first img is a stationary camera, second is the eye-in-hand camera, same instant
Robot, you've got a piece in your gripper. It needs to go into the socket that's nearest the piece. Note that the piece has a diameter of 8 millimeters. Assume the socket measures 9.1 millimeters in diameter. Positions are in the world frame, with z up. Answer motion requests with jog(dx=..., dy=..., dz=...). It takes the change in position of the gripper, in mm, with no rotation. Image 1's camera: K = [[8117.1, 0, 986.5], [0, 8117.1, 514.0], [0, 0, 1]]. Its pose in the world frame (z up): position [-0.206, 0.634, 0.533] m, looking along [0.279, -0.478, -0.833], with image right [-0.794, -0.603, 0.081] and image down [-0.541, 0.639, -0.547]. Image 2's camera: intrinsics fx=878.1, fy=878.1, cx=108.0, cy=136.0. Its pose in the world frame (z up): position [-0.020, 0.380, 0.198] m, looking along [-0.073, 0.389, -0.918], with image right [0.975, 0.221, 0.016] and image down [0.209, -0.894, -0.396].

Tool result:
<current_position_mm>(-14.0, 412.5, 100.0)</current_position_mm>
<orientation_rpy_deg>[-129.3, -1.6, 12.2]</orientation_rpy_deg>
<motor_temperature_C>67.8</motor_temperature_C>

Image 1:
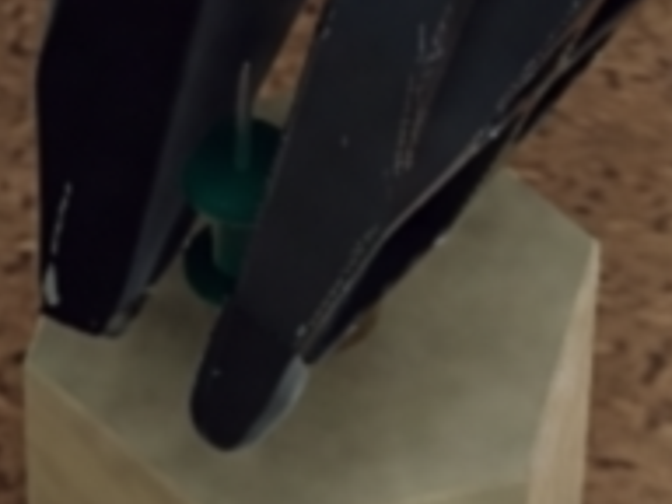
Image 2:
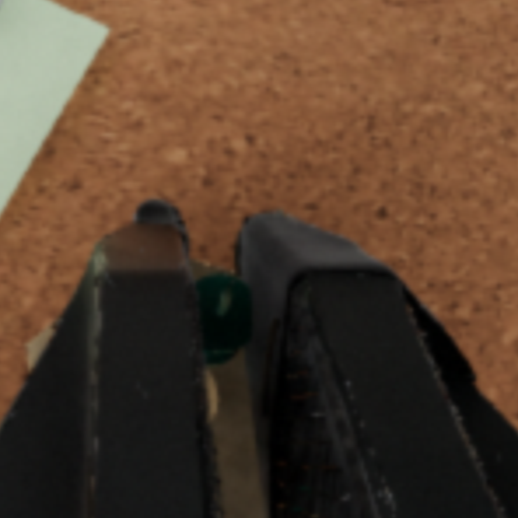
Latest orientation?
[-129.3, -1.6, 12.2]
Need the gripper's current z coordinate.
100.0 mm
